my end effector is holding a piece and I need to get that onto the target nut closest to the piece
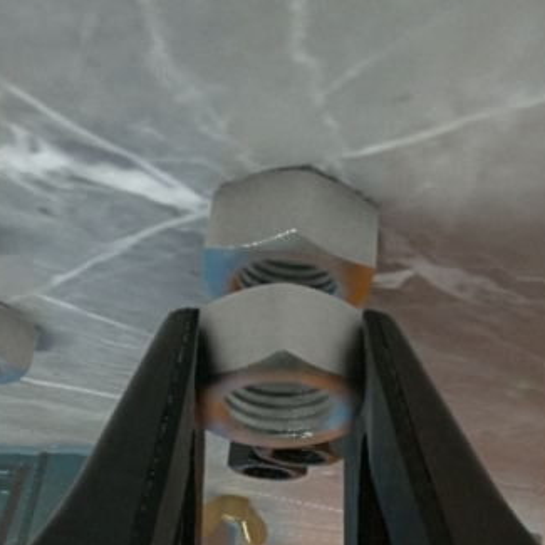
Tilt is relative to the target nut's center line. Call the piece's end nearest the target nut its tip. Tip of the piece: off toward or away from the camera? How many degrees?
Away, 9°
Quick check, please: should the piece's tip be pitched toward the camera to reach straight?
Yes
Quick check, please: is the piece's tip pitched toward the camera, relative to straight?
No
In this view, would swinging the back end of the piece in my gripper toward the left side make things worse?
No
